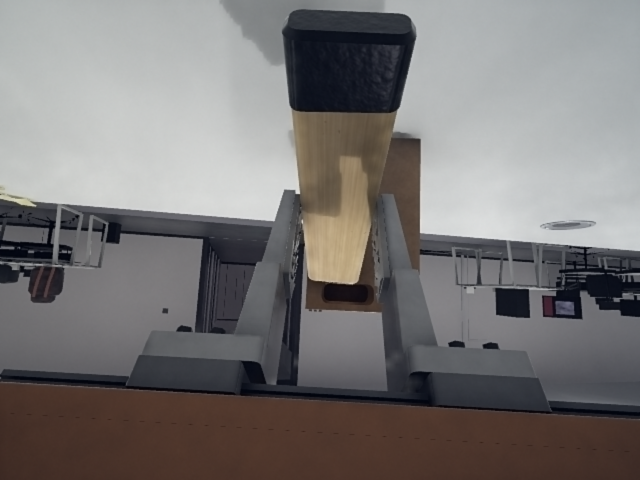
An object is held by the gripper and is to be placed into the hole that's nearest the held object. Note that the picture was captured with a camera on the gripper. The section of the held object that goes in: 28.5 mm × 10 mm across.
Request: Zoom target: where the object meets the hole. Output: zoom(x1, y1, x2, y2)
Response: zoom(200, 130, 470, 400)
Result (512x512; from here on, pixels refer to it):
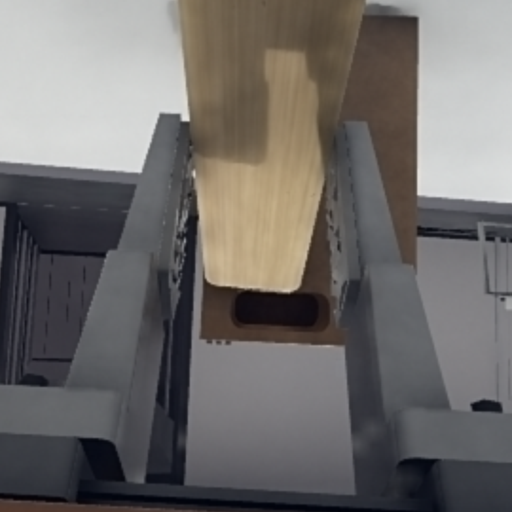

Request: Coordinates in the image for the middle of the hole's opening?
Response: (280, 310)

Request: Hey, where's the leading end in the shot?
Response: (253, 275)

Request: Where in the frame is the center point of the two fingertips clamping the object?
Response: (261, 149)

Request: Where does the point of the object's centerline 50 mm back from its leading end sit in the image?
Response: (258, 188)

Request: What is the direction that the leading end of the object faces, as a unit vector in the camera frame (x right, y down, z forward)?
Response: [0.01, 0.49, 0.87]

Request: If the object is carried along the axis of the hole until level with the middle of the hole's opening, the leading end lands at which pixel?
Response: (253, 275)

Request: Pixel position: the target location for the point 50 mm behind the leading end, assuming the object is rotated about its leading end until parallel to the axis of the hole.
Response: (251, 266)

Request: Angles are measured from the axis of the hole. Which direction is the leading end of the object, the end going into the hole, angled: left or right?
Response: left

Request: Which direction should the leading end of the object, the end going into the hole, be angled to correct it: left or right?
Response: right

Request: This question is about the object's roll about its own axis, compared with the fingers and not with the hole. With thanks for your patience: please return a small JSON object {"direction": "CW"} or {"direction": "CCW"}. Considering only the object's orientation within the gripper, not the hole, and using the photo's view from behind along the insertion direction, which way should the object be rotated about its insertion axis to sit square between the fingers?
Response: {"direction": "CCW"}

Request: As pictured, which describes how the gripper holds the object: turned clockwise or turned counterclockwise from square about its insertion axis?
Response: It's held turned clockwise from square.

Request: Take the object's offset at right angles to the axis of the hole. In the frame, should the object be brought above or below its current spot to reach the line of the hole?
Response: Below

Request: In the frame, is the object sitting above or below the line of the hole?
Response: Above

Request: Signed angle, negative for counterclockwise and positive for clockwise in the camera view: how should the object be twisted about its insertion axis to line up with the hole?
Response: -2°

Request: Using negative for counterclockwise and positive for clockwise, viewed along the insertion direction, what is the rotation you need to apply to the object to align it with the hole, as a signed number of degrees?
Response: -2°

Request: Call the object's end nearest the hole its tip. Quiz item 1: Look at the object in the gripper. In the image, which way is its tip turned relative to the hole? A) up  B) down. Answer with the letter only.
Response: B

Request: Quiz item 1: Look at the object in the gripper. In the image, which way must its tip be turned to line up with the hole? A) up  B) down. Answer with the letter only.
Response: A

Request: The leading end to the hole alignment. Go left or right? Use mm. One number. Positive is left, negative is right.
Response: -8.2
